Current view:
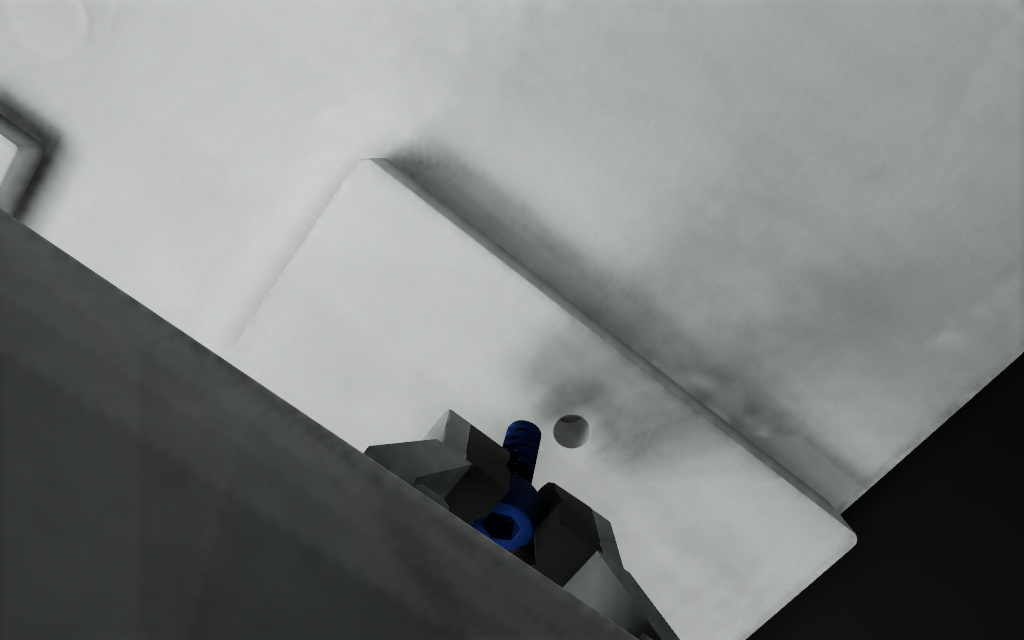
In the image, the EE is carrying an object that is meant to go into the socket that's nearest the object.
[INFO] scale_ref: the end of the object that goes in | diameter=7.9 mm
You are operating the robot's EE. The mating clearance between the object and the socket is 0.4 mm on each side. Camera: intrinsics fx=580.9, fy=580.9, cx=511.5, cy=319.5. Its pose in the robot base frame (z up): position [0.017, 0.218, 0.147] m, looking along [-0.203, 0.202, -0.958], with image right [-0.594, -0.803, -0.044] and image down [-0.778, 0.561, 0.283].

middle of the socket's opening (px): [572, 431]
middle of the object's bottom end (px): [524, 432]
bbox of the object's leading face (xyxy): [507, 418, 541, 446]
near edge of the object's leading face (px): [523, 418]
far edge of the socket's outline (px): [572, 448]
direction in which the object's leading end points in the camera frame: [0.17, -0.46, 0.87]
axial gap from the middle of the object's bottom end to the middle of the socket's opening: 7.9 mm
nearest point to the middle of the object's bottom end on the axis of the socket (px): [574, 448]
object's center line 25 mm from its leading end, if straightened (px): [521, 495]
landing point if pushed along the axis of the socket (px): [525, 417]
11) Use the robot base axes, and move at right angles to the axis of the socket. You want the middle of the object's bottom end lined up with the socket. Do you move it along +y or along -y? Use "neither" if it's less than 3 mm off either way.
-y
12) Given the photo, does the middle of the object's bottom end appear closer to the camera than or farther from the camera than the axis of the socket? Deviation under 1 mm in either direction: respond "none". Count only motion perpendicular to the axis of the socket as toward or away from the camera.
closer
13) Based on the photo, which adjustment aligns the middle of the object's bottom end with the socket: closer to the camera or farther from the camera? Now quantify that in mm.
farther, 4.2 mm
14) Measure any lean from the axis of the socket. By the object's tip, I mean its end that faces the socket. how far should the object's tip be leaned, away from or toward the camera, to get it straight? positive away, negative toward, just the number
+11°
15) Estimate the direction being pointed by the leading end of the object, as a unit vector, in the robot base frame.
[0.08, -0.22, -0.97]
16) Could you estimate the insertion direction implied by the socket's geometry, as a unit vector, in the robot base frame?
[0.00, 0.00, -1.00]
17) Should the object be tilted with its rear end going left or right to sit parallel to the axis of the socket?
right
